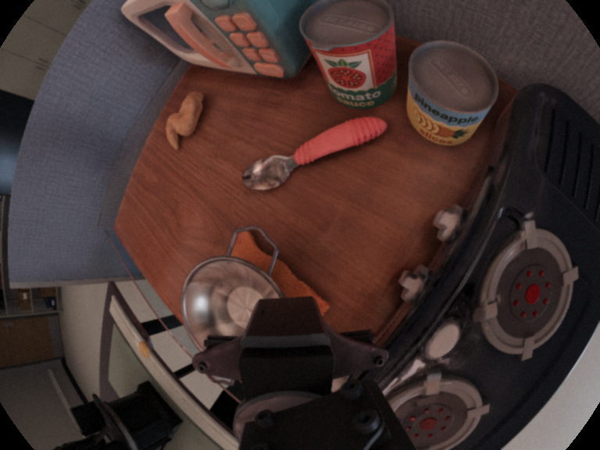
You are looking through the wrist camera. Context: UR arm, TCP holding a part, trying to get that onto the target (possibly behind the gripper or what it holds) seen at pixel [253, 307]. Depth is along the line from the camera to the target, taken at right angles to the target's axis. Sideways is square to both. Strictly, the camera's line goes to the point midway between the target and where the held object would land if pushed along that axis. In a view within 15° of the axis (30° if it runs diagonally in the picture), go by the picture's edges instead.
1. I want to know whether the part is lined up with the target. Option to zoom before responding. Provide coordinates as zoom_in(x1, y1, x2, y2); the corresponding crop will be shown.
zoom_in(130, 110, 450, 430)
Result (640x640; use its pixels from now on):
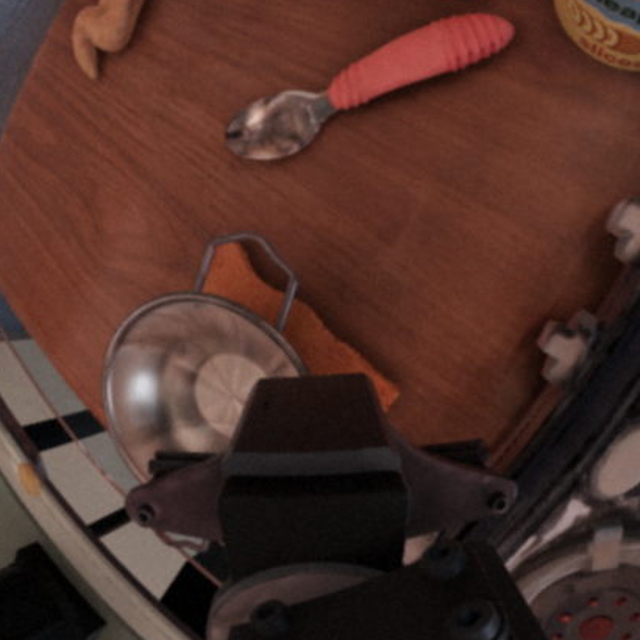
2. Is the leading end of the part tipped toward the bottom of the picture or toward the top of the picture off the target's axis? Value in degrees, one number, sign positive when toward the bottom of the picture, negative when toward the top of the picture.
-7
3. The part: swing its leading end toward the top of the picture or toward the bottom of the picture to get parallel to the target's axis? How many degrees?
down, 7°
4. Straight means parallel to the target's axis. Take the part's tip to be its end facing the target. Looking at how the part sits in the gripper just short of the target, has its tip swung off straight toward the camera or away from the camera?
Its tip has swung 5° away from the camera.
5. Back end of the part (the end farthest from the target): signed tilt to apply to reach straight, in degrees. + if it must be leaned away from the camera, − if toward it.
5°
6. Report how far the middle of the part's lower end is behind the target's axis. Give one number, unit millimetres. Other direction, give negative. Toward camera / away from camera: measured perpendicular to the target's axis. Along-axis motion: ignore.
0
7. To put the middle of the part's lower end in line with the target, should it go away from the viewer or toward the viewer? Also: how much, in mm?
0 mm
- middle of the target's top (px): (247, 395)
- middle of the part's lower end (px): (234, 396)
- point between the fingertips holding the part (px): (318, 420)
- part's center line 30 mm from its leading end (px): (201, 420)
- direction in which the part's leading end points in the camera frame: [0.23, 0.00, 0.97]
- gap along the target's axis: 9 mm
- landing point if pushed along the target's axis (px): (245, 392)
